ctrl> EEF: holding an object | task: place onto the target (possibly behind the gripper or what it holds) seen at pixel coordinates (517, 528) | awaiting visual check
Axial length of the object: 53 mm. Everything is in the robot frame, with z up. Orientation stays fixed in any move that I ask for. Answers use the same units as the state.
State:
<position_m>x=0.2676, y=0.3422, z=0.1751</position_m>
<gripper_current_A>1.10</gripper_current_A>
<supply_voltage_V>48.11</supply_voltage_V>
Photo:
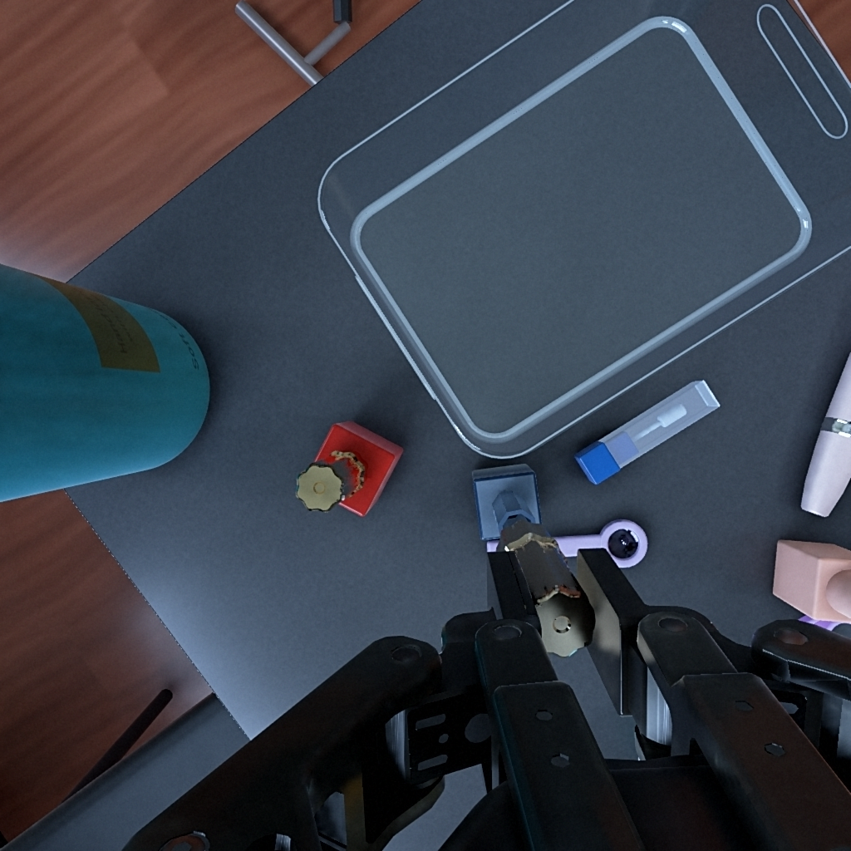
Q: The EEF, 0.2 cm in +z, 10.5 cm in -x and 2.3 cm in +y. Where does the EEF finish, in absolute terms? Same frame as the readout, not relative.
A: x=0.1626, y=0.3652, z=0.1771
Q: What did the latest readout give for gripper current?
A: 1.10 A
